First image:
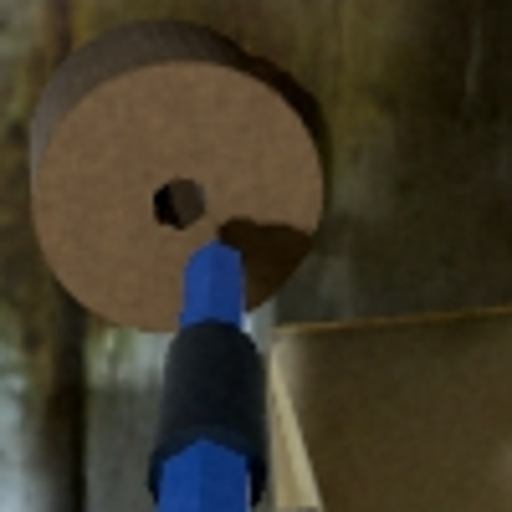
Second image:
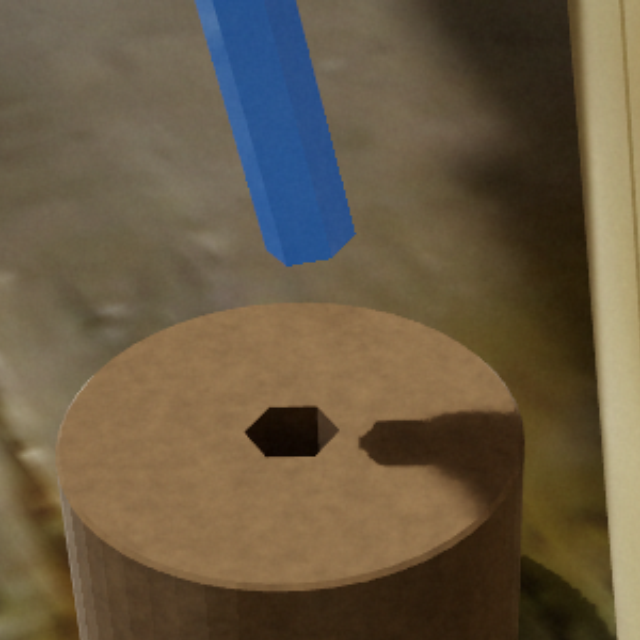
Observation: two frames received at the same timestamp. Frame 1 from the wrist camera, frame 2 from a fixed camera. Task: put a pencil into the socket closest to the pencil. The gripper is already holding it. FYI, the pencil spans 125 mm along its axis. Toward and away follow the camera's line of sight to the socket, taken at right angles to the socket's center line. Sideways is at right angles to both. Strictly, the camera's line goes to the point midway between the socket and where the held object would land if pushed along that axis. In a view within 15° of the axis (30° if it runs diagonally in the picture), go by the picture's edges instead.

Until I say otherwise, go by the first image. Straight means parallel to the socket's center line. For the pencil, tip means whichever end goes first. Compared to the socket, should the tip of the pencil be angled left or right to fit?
Left.
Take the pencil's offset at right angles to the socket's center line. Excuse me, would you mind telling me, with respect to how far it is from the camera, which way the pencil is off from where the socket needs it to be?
Too far from the camera
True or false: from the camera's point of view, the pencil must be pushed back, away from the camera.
False
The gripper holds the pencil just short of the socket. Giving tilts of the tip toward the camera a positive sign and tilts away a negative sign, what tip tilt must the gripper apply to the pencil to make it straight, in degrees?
+10°
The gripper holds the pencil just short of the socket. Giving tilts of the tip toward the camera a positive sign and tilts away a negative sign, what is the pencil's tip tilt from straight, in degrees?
-10°
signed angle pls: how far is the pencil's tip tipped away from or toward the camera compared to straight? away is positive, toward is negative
+10°
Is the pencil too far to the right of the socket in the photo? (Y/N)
Y
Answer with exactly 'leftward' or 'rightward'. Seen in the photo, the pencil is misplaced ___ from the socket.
rightward
